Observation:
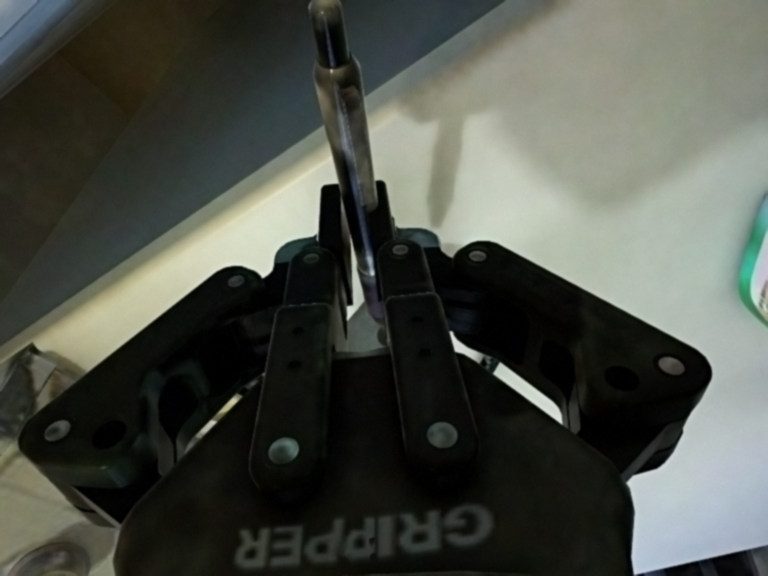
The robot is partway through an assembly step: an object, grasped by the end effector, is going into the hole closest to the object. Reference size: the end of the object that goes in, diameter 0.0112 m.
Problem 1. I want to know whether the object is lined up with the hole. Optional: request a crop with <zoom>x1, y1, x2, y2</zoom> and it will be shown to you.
<zoom>340, 280, 440, 380</zoom>
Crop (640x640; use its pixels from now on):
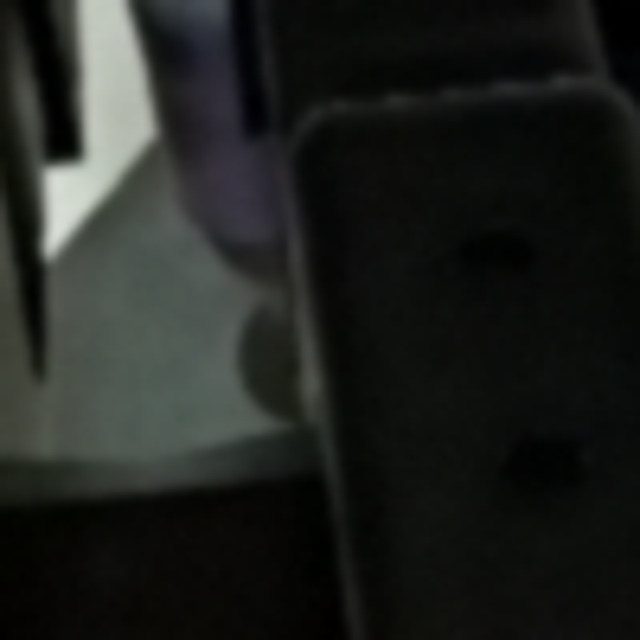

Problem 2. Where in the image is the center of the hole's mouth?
(317, 351)

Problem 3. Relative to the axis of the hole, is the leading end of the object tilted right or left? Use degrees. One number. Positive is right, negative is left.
-5

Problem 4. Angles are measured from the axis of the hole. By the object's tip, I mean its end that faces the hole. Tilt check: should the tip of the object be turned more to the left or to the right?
right

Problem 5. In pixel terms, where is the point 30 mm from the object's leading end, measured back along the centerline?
(235, 59)

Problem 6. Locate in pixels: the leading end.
(271, 273)

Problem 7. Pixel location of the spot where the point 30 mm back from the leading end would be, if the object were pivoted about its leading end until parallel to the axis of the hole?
(196, 68)

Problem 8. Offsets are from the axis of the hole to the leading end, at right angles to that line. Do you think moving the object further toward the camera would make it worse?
Yes

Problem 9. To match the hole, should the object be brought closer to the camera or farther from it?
Farther

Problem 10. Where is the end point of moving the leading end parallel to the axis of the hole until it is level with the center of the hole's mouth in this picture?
(309, 374)

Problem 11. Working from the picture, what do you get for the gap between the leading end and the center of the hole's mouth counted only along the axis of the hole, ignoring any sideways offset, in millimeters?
17.9 mm

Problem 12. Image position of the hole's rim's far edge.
(292, 282)

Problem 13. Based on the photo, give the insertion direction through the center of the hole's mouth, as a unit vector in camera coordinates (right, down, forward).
[0.15, 0.47, 0.87]

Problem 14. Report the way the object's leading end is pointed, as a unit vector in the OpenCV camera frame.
[0.07, 0.49, 0.87]
